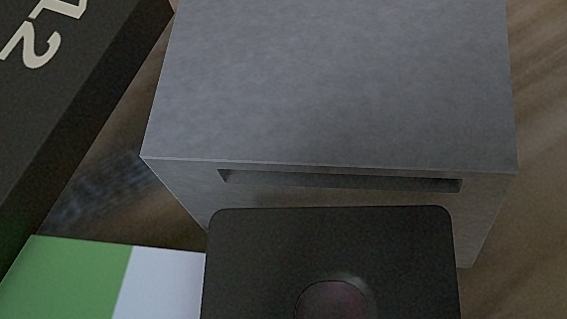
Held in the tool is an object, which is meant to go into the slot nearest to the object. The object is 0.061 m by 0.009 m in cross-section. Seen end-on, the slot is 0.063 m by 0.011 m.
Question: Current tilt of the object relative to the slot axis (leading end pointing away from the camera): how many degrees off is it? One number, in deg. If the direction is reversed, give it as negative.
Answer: -0.8
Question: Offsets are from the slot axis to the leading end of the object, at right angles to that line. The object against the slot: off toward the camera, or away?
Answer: away
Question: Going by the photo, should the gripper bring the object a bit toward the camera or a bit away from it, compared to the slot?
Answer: A bit toward the camera, 3 mm.
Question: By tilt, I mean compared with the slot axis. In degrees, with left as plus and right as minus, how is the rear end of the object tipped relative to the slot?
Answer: -4.8°
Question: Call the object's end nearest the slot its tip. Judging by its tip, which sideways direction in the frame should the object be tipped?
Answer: Right
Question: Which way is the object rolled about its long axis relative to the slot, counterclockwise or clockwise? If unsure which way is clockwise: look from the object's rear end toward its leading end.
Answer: clockwise
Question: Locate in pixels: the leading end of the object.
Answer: [331, 210]
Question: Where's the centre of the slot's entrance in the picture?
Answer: [339, 181]
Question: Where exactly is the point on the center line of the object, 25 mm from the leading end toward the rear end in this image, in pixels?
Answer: [331, 315]
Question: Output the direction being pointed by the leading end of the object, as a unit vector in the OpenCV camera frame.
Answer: [-0.03, -0.85, 0.52]
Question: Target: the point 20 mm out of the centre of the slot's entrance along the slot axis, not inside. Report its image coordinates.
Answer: [333, 260]
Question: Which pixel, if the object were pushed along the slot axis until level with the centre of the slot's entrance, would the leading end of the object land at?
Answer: [333, 185]
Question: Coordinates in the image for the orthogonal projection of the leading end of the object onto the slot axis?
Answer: [337, 207]
